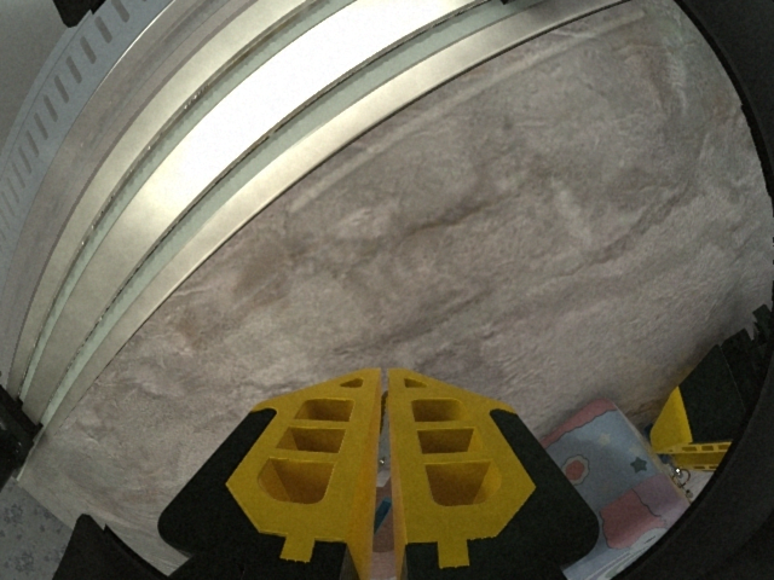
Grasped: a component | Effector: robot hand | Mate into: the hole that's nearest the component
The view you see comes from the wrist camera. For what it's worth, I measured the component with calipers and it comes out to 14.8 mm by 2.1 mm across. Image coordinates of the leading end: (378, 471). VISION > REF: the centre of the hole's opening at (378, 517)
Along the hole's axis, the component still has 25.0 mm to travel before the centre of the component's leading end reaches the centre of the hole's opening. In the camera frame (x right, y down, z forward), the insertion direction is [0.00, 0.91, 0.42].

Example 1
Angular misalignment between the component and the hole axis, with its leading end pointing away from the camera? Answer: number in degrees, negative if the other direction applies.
-14
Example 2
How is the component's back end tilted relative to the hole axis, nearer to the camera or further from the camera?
further
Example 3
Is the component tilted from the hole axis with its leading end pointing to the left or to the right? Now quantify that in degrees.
left, 7°
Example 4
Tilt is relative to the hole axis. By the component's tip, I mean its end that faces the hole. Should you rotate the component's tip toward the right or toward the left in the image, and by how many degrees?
Toward the right, 7°
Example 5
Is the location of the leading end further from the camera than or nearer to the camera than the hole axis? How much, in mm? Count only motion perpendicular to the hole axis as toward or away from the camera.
further, 6 mm
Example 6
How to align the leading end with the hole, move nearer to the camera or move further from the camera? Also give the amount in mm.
nearer, 6 mm
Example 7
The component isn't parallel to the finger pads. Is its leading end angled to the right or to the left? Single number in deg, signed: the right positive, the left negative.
-6
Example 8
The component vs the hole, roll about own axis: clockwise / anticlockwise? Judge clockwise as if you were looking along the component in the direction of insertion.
clockwise
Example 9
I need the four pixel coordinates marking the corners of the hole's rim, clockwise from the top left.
(383, 500), (392, 503), (373, 536), (363, 532)
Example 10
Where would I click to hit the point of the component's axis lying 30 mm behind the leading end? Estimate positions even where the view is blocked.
(387, 395)
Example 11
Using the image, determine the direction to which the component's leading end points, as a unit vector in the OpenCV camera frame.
[-0.10, 0.98, 0.18]
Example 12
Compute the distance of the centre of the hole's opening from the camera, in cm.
13.8 cm
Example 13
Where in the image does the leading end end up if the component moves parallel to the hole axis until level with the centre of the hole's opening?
(379, 505)
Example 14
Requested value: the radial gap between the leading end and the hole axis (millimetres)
6 mm
